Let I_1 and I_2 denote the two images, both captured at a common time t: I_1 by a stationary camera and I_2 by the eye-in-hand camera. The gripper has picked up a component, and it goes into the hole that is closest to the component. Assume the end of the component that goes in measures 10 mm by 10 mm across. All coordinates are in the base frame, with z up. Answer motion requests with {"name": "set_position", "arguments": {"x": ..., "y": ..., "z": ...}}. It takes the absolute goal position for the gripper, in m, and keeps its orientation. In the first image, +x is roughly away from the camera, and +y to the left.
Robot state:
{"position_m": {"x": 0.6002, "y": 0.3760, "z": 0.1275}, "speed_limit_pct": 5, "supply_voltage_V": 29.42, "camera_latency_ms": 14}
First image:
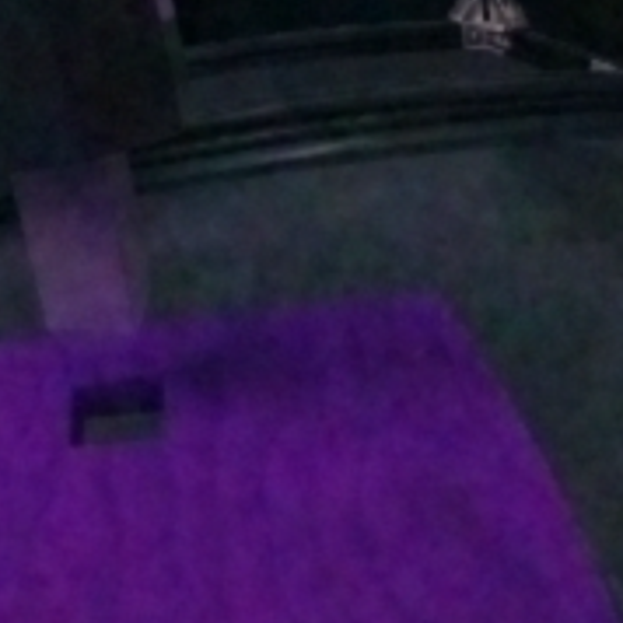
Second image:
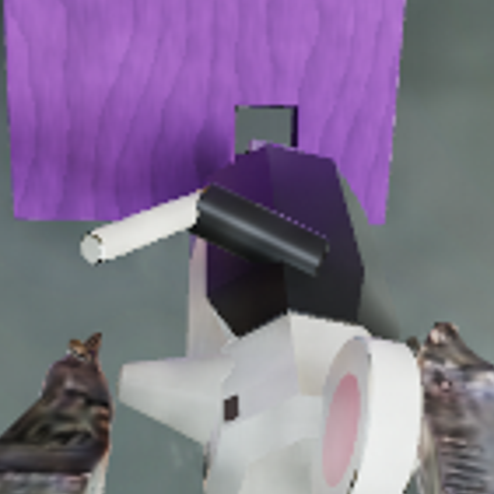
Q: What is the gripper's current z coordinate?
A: 0.1275
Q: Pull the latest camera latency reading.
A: 14 ms
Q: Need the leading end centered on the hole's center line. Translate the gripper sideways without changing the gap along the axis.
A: {"name": "set_position", "arguments": {"x": 0.5987, "y": 0.3760, "z": 0.1275}}
